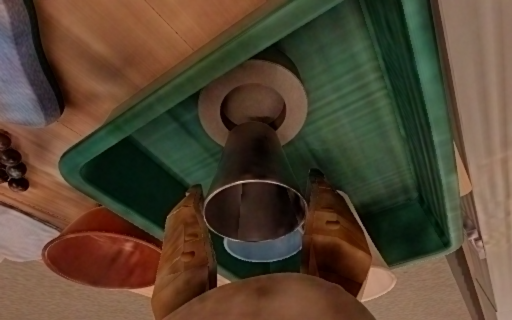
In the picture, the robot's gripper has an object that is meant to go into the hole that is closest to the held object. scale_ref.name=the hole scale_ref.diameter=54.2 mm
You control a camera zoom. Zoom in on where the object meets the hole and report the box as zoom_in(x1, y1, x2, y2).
zoom_in(120, 70, 370, 320)
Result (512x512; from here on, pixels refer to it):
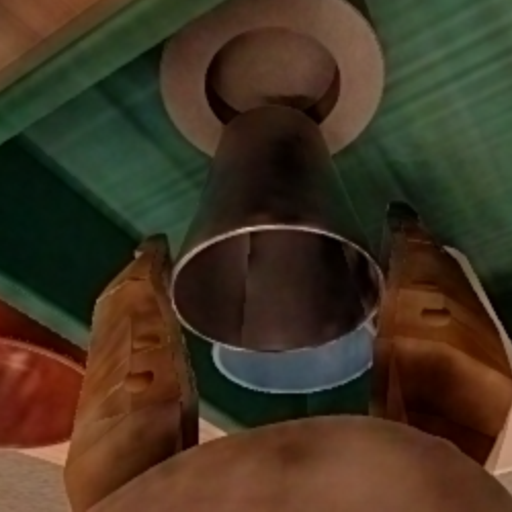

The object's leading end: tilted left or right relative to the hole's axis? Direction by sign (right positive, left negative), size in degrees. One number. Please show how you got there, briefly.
Leading end at (271, 145)
50 mm back along its center line: (274, 235)
If it were straight, that would be at (276, 234)
The difference has a component of 1.4 px left
At about 2.78 px/mm, that's 1.4 / 2.78 = 0.5 mm
Its back end leans asin(0.5 / 50) = 1° that way, so its leading end points right
Answer: 1

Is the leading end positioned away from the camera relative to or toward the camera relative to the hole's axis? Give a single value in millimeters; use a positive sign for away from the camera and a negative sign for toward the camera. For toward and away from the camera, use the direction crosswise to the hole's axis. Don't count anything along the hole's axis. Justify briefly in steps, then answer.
Leading end at (271, 145), hole at (273, 88)
Gap along the axis ≈ 5.4 mm
Pushed straight in, it lands at (271, 137)
Its miss has a component of 48.9 px away from the camera
Scale that way ≈ 1.95 px/mm
Offset = 48.9 / 1.95 = 25.1 mm
Answer: 25.1

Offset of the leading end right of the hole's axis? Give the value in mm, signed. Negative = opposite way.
-1.9

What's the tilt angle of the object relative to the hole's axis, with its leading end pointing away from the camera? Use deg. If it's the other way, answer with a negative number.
0

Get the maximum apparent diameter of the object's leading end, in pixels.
104 px

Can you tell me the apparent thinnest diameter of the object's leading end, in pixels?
79 px

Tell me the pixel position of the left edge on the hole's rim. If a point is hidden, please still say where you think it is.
(205, 92)

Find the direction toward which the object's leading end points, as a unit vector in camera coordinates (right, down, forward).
[-0.03, -0.69, 0.72]

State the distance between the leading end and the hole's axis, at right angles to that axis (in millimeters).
25.1 mm

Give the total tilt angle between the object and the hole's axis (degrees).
1 degree
